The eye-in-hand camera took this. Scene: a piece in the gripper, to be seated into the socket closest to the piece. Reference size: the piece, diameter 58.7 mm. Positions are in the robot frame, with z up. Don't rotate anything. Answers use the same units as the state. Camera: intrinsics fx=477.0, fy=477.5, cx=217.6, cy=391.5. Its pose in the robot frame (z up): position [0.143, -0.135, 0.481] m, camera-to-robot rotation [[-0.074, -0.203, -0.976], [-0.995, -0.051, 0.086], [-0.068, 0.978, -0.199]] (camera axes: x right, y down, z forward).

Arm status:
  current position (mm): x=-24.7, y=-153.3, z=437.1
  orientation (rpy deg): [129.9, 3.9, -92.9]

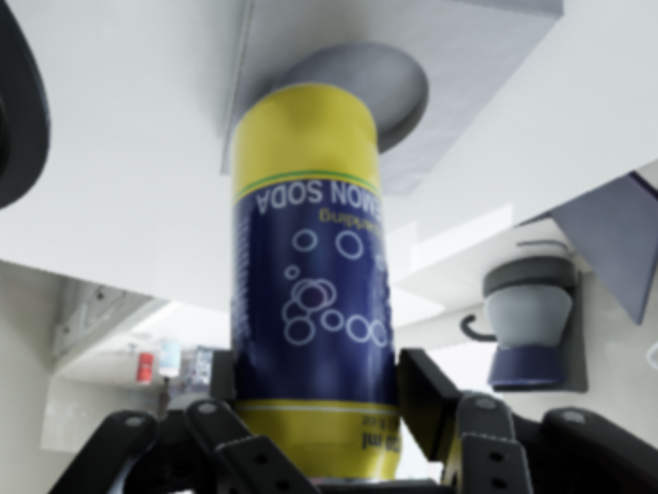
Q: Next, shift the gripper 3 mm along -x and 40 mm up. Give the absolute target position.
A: x=-27.7, y=-153.3, z=477.1
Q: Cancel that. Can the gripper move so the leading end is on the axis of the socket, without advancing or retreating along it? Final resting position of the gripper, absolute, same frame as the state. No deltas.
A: x=-18.7, y=-169.6, z=437.1
